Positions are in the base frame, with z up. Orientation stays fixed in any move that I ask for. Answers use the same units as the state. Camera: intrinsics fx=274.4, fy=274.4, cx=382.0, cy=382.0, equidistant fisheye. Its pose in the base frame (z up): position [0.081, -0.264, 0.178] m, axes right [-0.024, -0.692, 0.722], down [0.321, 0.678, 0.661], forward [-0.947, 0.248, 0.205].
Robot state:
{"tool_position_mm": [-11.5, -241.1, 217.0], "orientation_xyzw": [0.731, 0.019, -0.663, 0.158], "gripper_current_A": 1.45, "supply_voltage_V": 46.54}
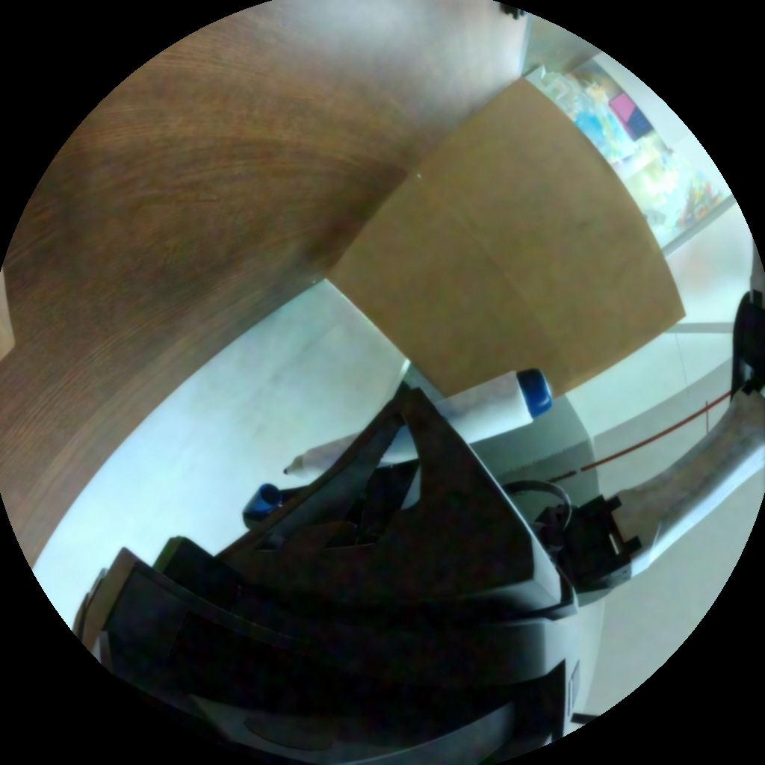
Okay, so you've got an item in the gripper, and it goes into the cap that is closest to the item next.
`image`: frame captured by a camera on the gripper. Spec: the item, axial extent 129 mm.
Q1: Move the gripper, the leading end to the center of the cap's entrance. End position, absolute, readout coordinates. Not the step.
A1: [-12.9, -217.5, 220.8]

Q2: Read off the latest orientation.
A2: [0.731, 0.019, -0.663, 0.158]

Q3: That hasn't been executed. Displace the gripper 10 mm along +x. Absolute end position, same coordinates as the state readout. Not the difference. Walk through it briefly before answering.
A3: Now at [-11.5, -241.1, 217.0]
Move by [10.0, 0.0, 0.0]
x: -11.5 + 10.0 = -1.5
y: -241.1 + 0.0 = -241.1
z: 217.0 + 0.0 = 217.0
Answer: [-1.5, -241.1, 217.0]
